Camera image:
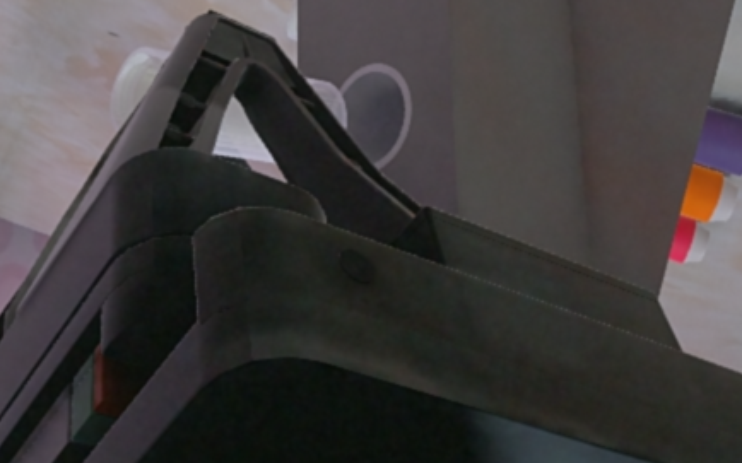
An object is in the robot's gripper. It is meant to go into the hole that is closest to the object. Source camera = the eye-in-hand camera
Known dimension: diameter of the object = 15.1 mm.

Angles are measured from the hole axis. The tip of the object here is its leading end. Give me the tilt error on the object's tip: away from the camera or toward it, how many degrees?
Toward the camera, 2°

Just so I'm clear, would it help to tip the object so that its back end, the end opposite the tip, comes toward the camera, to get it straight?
Yes

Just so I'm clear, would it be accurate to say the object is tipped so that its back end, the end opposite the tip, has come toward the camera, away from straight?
No

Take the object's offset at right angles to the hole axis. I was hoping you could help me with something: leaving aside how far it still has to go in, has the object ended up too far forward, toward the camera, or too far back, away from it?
forward

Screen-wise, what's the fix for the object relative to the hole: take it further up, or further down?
Take it further up on the screen.

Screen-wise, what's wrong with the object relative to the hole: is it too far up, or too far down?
It's too far down on the screen.

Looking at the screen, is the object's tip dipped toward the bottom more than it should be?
No
